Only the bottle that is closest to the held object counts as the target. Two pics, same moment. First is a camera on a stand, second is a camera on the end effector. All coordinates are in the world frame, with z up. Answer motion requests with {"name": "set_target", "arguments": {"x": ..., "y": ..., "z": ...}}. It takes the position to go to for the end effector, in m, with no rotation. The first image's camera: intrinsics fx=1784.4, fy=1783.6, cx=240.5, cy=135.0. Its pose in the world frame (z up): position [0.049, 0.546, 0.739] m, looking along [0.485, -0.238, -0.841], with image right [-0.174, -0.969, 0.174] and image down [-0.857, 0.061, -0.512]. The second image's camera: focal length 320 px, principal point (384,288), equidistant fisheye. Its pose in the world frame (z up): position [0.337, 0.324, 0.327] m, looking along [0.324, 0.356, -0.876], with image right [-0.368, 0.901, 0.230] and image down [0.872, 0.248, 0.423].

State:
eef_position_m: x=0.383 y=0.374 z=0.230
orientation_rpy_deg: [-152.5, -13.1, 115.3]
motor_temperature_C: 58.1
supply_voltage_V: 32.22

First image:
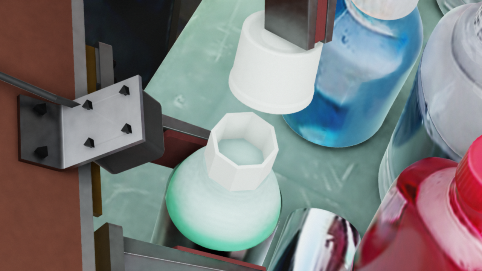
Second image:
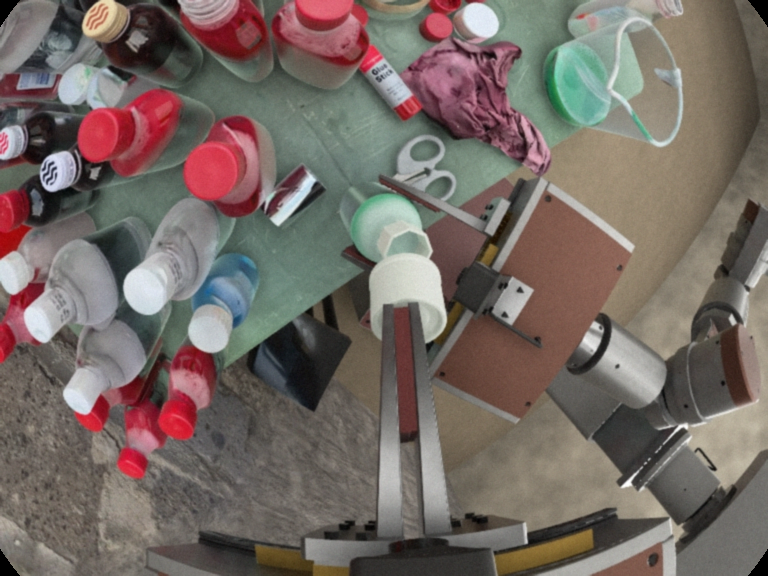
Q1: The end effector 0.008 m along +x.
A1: {"name": "set_target", "arguments": {"x": 0.391, "y": 0.374, "z": 0.230}}
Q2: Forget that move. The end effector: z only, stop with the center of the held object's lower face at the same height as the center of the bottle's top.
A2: {"name": "set_target", "arguments": {"x": 0.383, "y": 0.374, "z": 0.208}}
